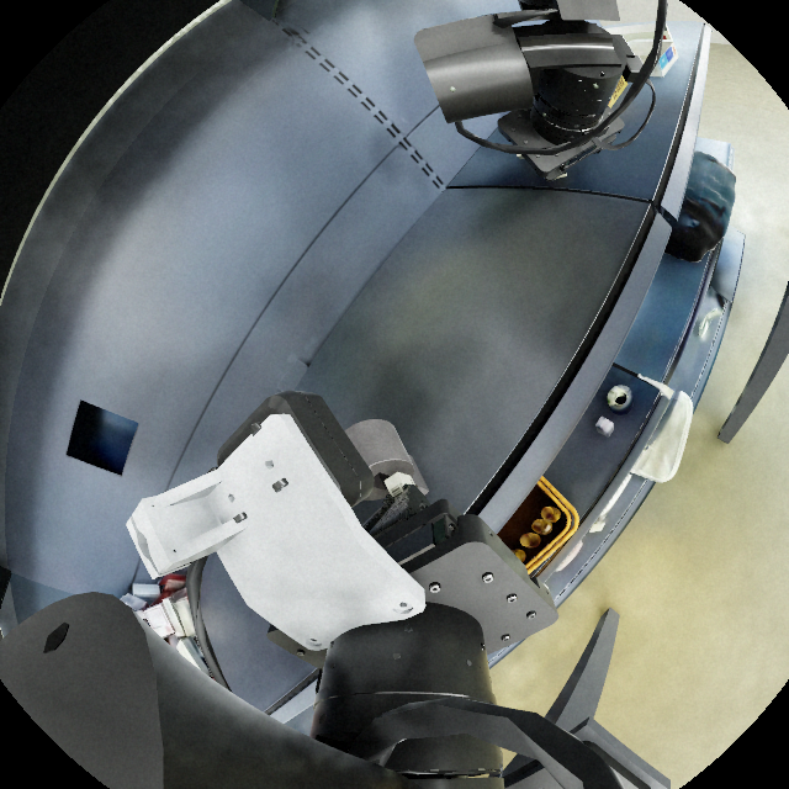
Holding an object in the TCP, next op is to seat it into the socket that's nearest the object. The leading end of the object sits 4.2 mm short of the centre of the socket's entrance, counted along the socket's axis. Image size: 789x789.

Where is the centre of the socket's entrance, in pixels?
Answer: [382, 481]

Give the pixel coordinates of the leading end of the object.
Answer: [397, 477]

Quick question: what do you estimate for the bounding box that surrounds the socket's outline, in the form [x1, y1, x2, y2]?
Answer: [364, 472, 399, 490]

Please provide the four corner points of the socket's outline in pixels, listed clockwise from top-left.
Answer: [364, 484], [379, 472], [399, 479], [385, 490]

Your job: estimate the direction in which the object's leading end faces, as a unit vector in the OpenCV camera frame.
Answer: [-0.41, -0.72, 0.56]

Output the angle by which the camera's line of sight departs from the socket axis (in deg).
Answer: 59.3°

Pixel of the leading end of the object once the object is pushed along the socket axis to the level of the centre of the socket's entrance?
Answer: [395, 472]

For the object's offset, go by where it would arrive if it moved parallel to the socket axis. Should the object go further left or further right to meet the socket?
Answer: left

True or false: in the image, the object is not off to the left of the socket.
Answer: True

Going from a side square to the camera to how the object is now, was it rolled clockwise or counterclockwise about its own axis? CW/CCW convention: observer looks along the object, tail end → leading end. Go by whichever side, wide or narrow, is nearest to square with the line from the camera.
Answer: Counterclockwise

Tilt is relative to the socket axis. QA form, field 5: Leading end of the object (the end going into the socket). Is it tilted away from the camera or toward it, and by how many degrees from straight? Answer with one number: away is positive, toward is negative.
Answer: -9.2°

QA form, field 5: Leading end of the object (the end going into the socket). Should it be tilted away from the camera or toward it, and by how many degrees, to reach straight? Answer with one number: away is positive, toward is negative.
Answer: 9.2°

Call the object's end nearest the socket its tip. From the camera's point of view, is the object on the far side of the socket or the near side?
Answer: The near side

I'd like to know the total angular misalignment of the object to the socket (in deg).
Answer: 9.6°
